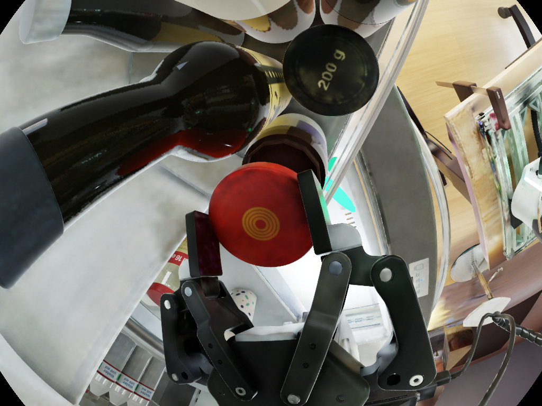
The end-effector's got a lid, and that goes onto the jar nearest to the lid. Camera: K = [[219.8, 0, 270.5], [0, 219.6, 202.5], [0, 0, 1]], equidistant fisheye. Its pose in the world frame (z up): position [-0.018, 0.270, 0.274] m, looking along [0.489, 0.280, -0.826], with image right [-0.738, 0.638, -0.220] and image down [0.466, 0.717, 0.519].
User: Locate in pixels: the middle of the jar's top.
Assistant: (280, 179)
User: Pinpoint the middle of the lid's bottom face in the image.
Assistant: (264, 215)
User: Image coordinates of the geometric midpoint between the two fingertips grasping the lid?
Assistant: (248, 189)
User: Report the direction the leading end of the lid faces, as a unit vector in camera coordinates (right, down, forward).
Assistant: [0.19, -0.42, 0.89]
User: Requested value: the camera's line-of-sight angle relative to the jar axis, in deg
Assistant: 28°
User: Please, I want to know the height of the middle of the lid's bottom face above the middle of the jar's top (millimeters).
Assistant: 37.5 mm
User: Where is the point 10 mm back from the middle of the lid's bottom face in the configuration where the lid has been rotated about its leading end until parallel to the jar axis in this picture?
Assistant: (260, 225)
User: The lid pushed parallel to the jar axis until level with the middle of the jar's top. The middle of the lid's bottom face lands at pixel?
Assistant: (277, 185)
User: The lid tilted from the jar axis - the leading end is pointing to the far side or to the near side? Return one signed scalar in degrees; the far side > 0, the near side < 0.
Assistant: 7
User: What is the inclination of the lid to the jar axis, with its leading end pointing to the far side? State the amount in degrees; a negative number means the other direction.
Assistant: 7
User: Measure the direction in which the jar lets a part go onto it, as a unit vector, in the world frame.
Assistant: [0.00, 0.00, -1.00]
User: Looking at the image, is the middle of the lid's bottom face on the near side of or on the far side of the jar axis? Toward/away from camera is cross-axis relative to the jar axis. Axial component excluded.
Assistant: far side
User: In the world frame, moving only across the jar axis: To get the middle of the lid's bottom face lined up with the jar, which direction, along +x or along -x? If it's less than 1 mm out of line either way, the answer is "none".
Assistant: -x
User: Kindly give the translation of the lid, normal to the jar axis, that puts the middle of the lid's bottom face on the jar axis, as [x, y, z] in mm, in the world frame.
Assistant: [-5.0, -2.6, 0.0]
